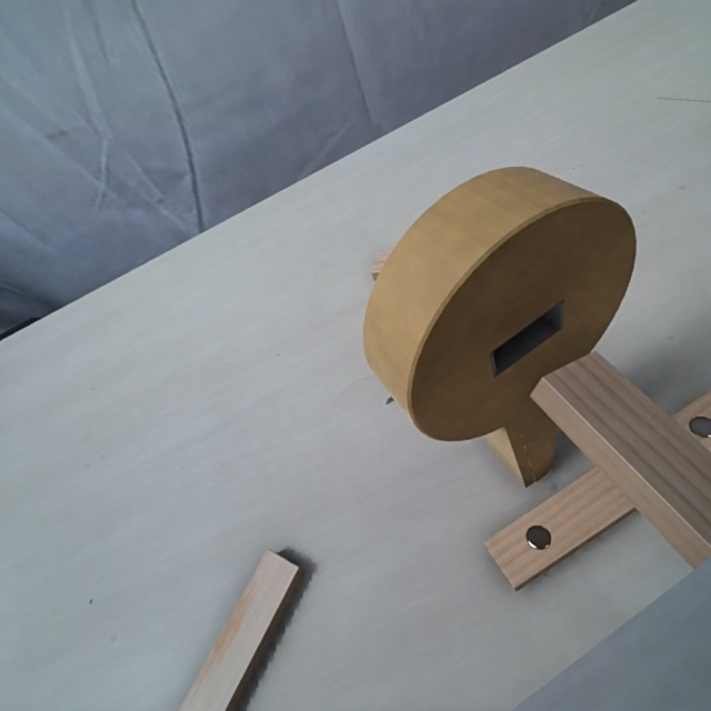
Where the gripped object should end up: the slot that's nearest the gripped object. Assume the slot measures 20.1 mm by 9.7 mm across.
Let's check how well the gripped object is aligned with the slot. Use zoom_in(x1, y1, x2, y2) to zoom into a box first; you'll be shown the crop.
zoom_in(331, 260, 711, 640)
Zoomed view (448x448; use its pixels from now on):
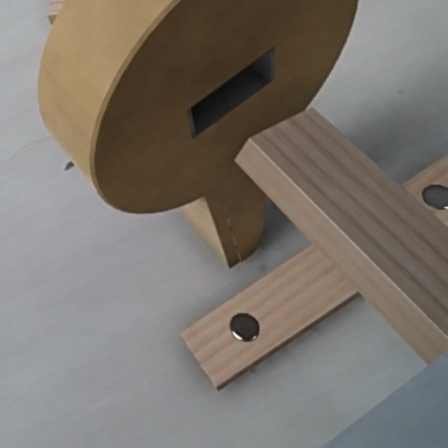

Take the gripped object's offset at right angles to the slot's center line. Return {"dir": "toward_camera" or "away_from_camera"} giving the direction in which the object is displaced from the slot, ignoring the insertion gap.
{"dir": "away_from_camera"}

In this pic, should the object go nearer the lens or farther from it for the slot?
Nearer

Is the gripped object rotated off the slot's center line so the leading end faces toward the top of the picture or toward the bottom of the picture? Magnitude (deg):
Up, 6°

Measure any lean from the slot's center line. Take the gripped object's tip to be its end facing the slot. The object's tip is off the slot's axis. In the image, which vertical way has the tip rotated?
Up

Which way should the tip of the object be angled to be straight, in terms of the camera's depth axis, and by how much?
Away from the camera, 8°

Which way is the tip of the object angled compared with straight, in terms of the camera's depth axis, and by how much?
Toward the camera, 8°

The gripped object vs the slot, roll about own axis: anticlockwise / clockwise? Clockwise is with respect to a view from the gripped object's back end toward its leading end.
Clockwise

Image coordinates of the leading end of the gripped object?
(272, 133)

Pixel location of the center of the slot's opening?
(232, 94)

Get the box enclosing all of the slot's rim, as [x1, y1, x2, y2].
[190, 50, 270, 135]

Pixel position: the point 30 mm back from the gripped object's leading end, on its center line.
(407, 264)

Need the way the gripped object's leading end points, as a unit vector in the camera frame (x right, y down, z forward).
[-0.49, -0.69, 0.53]

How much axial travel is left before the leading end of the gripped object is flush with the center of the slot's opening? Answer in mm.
10.9 mm

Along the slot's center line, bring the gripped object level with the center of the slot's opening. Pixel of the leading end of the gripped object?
(231, 100)
